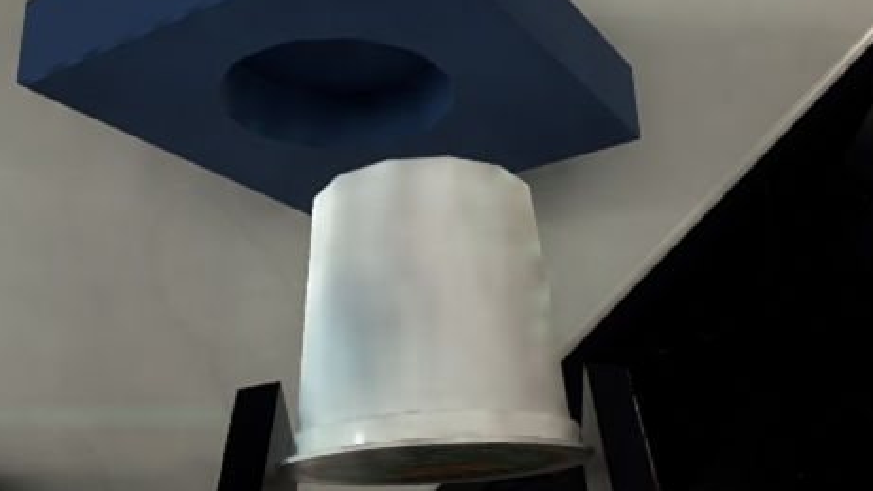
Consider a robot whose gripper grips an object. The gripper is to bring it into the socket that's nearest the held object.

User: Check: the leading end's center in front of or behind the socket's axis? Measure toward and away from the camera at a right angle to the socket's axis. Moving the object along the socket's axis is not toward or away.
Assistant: behind
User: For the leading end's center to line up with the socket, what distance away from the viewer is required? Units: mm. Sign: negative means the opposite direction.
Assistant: -8.6
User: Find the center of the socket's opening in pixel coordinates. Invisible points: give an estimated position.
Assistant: (337, 99)
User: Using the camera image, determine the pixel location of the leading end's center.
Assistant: (422, 198)
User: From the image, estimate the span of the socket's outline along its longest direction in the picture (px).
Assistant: 237 px
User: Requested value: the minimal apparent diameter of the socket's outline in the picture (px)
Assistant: 110 px
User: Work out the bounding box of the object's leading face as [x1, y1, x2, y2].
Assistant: [315, 154, 528, 235]
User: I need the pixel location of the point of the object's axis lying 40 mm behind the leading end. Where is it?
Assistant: (434, 432)
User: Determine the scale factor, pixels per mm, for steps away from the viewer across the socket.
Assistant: 2.8
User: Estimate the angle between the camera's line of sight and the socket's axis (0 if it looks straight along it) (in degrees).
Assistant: 62.5°
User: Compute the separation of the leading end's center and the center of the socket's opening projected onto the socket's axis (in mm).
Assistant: 15.0 mm
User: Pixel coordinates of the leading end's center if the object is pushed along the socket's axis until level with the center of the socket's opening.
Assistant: (419, 120)
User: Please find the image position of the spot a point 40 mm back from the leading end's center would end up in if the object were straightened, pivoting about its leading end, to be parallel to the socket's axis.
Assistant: (432, 432)
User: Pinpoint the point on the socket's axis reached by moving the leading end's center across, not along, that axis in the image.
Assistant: (338, 180)
